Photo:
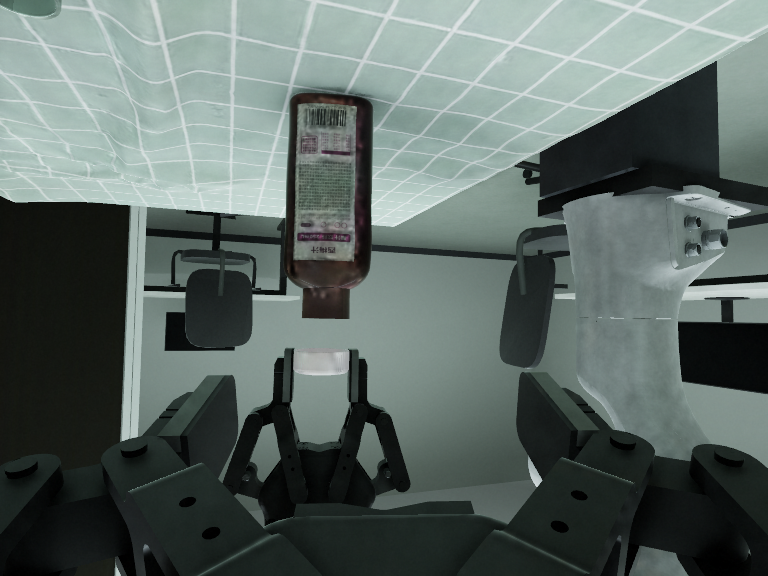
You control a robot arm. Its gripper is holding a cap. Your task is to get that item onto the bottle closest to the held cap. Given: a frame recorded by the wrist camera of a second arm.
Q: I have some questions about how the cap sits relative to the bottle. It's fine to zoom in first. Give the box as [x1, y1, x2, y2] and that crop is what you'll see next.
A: [290, 290, 390, 390]
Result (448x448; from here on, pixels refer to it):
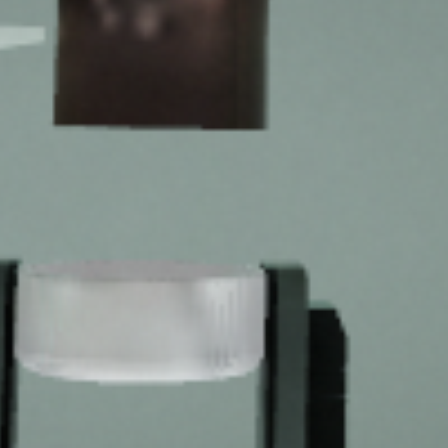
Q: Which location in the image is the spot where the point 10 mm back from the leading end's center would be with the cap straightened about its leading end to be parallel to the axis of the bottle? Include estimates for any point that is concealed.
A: [141, 329]
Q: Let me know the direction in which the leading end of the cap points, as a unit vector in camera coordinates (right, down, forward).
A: [0.02, -1.00, 0.06]
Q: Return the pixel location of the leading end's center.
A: [142, 268]
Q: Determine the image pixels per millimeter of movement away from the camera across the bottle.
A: 0.0
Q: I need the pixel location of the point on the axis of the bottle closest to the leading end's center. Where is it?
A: [156, 273]
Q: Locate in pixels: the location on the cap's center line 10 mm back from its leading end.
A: [141, 329]
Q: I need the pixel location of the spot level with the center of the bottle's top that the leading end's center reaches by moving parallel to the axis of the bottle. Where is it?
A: [146, 127]
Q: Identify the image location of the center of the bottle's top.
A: [160, 128]
